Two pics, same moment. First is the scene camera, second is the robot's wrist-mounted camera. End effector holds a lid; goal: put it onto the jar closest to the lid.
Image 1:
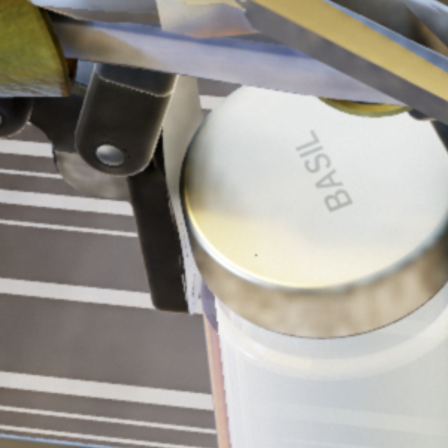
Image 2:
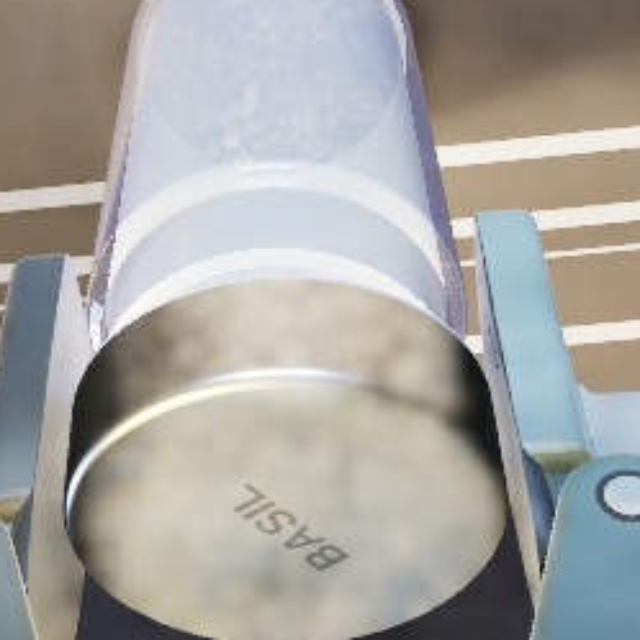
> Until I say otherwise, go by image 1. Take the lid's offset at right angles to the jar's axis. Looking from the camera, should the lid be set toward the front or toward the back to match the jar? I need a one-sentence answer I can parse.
It should be set toward the back.
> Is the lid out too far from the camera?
No
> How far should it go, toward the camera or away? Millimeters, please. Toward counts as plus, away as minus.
-1.8 mm
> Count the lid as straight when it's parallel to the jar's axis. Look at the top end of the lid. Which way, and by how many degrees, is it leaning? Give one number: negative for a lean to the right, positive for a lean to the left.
+3°
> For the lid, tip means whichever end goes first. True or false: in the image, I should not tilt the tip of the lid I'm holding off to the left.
False
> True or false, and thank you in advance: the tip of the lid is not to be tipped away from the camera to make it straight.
True
